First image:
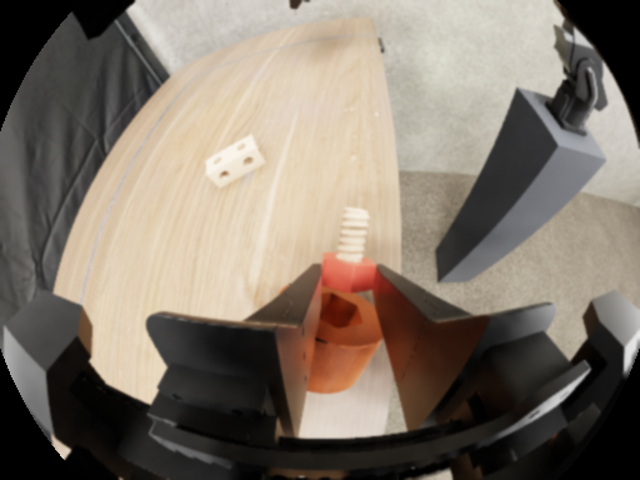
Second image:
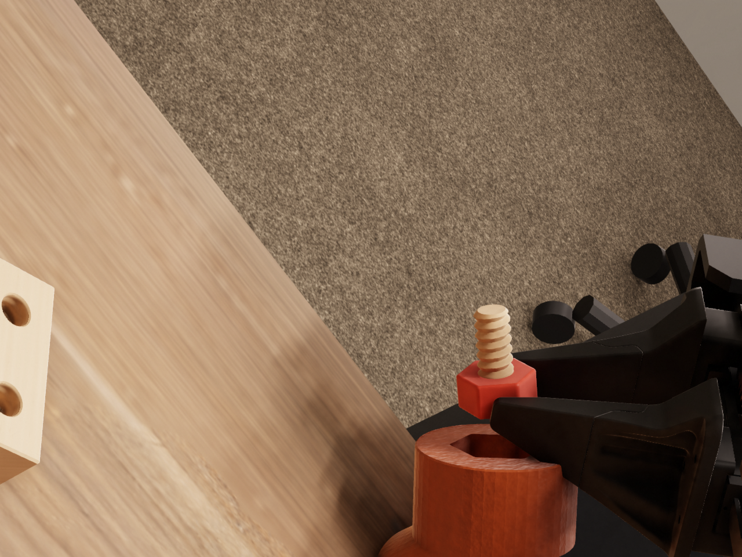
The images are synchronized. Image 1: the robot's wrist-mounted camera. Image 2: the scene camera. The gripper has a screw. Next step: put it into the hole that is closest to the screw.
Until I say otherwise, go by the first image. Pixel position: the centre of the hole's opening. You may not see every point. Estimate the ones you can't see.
(334, 308)
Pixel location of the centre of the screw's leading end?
(344, 282)
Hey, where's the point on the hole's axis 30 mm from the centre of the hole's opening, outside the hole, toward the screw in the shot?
(355, 253)
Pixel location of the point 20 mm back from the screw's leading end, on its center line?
(351, 241)
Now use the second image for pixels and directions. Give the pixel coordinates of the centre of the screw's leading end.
(498, 404)
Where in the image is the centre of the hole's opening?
(497, 446)
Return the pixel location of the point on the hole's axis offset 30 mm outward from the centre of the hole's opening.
(500, 361)
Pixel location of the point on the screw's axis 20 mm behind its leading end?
(494, 350)
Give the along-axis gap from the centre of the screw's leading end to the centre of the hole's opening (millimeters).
14.8
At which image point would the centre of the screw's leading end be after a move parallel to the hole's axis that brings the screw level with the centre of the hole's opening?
(496, 445)
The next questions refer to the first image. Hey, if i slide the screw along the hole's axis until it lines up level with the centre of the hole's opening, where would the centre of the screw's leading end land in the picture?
(334, 308)
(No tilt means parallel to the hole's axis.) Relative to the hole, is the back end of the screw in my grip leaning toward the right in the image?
No
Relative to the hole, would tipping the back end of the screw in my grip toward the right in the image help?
Yes
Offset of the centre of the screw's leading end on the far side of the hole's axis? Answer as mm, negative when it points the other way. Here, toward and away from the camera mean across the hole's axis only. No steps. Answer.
0.3
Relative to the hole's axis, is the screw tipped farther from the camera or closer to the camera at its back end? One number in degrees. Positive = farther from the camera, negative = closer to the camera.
4
